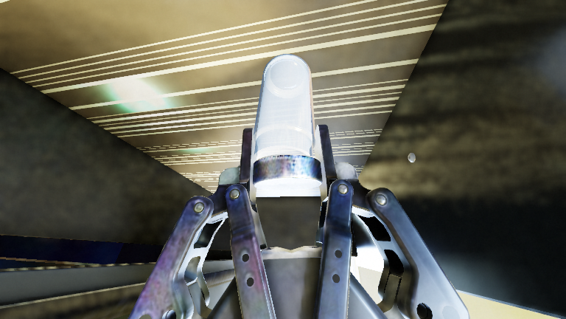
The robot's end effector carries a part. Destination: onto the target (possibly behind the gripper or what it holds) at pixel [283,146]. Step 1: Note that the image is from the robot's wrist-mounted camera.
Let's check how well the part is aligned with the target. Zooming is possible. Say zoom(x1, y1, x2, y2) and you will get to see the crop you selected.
zoom(220, 120, 340, 240)
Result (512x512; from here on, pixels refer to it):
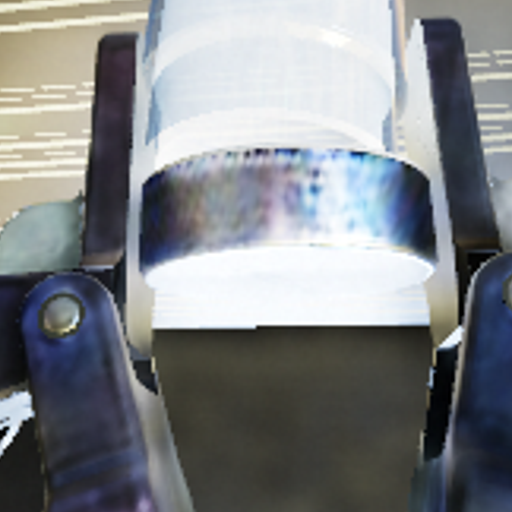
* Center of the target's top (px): (272, 113)
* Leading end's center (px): (284, 192)
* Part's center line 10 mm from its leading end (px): (287, 255)
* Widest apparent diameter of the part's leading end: 290 px
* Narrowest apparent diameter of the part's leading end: 87 px
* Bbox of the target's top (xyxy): [140, 29, 403, 175]
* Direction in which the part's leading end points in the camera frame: [-0.03, -0.94, 0.33]
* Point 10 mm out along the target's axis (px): (269, 168)
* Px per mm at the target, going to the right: 6.2
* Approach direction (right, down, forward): [0.04, -0.87, 0.49]
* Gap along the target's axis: 13 mm
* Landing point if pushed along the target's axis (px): (287, 123)
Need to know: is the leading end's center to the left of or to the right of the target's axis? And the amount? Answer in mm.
Right, 2 mm
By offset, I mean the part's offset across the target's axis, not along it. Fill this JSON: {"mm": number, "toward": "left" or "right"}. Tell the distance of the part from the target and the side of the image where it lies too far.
{"mm": 2, "toward": "right"}
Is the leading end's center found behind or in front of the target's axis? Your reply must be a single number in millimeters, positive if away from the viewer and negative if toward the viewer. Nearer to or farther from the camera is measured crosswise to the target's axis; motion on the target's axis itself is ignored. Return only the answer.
+3
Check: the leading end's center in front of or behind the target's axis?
Behind
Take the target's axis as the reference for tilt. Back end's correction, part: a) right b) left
b
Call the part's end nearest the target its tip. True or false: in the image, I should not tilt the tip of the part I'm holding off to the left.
True
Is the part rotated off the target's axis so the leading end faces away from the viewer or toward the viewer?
Toward
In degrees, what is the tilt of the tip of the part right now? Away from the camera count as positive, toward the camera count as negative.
-10°
